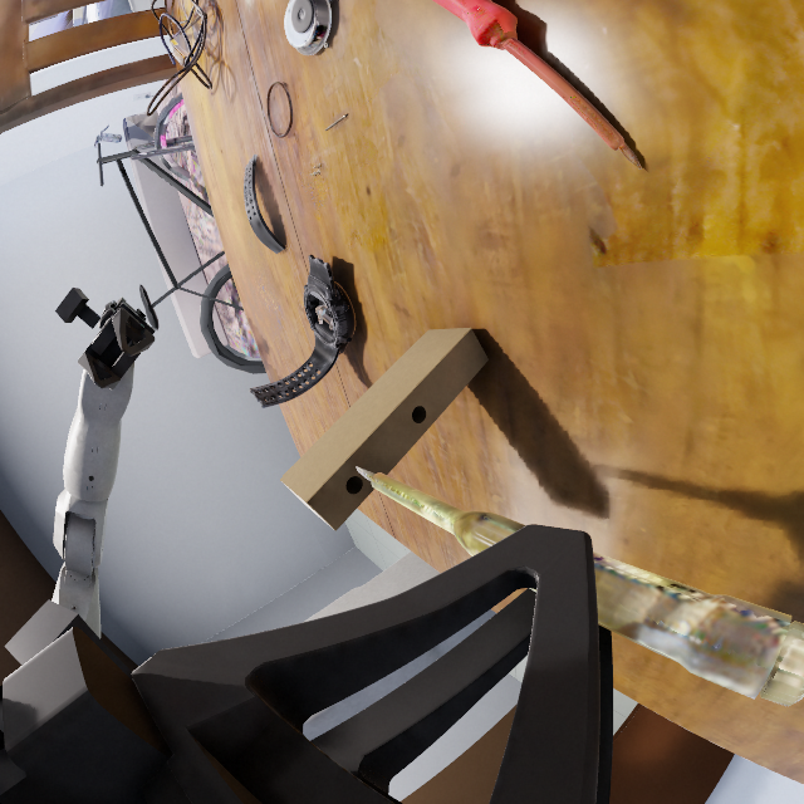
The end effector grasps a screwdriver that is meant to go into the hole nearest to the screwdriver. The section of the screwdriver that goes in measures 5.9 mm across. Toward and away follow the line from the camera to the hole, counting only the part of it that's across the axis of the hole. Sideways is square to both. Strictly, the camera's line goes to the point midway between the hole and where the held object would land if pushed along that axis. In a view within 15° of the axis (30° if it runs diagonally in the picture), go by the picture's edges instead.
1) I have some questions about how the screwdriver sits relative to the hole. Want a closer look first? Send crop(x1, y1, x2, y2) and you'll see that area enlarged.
crop(310, 380, 440, 510)
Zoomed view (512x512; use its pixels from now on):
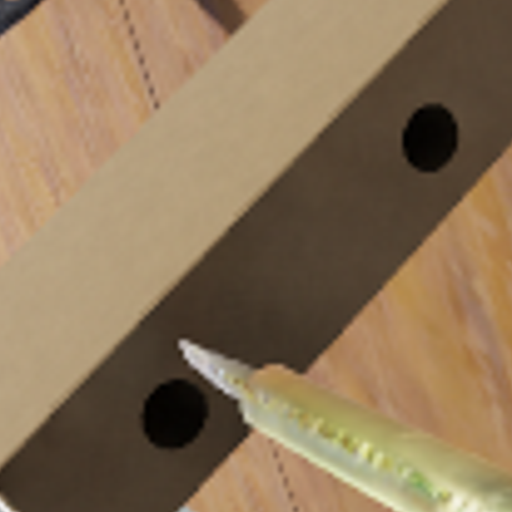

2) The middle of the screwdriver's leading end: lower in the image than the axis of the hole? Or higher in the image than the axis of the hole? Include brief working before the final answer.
Leading end at (187, 352), hole at (174, 414)
Gap along the axis ≈ 3.2 mm
Pushed straight in, it lands at (171, 344)
Its miss has a component of 59.7 px up in the image
Scale that way ≈ 10.35 px/mm
Offset = 59.7 / 10.35 = 5.8 mm
Answer: Higher

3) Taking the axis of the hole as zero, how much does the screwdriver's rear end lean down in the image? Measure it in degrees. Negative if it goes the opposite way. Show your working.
Leading end at (187, 352)
30 mm back along its center line: (364, 447)
If it were straight, that would be at (368, 443)
The difference has a component of 5.5 px down in the image
At about 12.63 px/mm, that's 5.5 / 12.63 = 0.4 mm
Its rear end leans asin(0.4 / 30) = 1° that way, so its leading end points up in the image
Answer: 1

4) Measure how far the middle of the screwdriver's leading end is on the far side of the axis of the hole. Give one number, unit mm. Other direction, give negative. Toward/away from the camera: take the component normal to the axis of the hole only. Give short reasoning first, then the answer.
Leading end at (187, 352), hole at (174, 414)
Gap along the axis ≈ 3.2 mm
Pushed straight in, it lands at (171, 344)
Its miss has a component of 37.0 px towards the camera
Scale that way ≈ 8.89 px/mm
Offset = 37.0 / 8.89 = 4.2 mm
Answer: -4.2

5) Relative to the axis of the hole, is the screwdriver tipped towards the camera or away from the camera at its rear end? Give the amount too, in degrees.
0°
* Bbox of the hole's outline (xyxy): [141, 379, 207, 449]
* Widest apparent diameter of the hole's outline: 73 px
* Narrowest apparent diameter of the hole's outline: 63 px
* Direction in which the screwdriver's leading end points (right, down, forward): [-0.55, -0.11, 0.83]
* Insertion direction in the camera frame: [-0.56, -0.10, 0.82]
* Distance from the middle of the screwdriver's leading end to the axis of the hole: 7.1 mm
